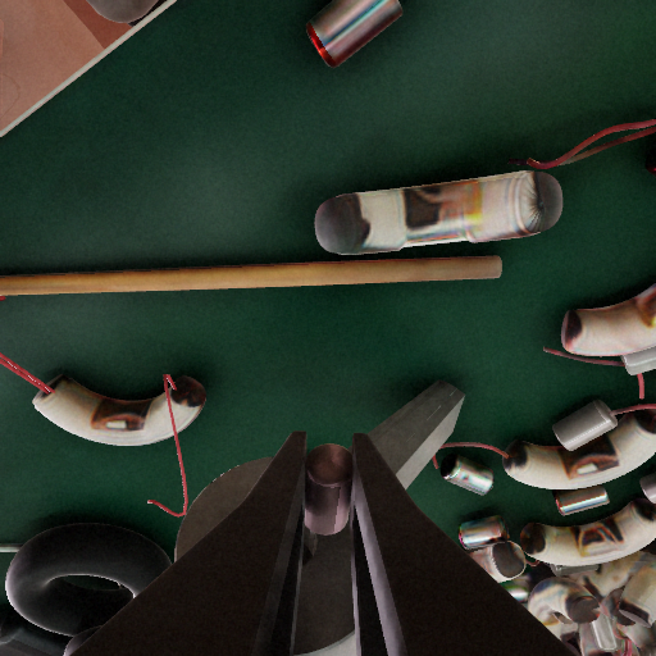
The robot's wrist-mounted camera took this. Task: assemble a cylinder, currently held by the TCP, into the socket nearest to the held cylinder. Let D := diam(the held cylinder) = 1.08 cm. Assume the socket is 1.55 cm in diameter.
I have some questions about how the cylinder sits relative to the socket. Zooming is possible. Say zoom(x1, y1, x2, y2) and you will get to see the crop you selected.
zoom(220, 410, 450, 640)
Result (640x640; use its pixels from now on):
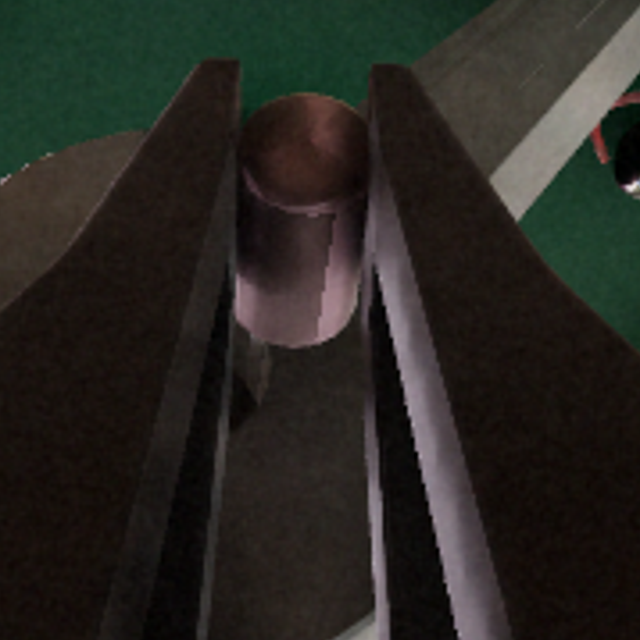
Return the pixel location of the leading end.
(290, 291)
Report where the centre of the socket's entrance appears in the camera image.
(182, 361)
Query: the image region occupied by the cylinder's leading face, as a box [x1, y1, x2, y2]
[225, 237, 356, 350]
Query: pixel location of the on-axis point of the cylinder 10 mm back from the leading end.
(300, 215)
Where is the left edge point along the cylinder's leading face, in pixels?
(225, 285)
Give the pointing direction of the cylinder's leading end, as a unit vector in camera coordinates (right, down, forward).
[-0.08, 0.81, 0.58]
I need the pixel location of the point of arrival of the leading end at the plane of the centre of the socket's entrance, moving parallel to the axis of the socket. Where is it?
(278, 375)
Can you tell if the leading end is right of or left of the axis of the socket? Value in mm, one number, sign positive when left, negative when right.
-8.6
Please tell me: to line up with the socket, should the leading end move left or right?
left
